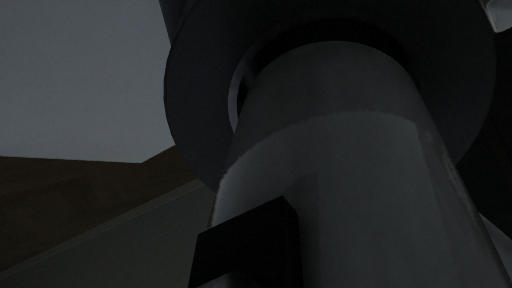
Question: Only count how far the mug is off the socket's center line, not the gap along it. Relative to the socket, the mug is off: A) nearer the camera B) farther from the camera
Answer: B
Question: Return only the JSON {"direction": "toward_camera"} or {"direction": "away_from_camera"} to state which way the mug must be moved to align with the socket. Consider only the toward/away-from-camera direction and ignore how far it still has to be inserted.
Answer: {"direction": "toward_camera"}
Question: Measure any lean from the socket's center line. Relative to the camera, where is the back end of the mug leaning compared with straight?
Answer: Away from the camera
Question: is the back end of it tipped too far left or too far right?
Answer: left
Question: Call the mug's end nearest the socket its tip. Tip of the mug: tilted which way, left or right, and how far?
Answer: 5° to the right
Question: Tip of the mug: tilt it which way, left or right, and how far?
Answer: 5° to the left
